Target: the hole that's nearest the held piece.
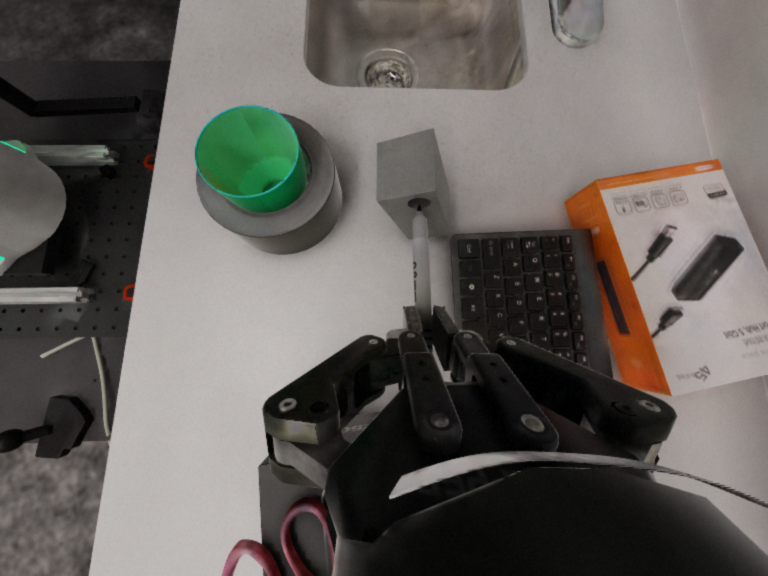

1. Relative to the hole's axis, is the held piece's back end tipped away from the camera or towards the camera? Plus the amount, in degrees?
Towards, 7°
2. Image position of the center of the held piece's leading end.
(419, 204)
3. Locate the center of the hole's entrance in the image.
(419, 203)
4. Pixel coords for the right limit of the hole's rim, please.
(430, 202)
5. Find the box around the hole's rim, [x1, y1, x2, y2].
[407, 197, 430, 208]
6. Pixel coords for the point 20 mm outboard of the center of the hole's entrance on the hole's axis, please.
(419, 228)
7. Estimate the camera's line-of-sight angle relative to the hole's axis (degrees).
63°
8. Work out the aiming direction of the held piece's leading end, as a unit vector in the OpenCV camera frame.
[0.00, -0.96, 0.28]
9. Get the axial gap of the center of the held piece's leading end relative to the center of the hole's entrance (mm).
1.0 mm
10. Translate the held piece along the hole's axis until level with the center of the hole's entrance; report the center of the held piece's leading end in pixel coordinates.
(419, 203)
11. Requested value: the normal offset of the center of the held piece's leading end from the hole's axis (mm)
0.3 mm
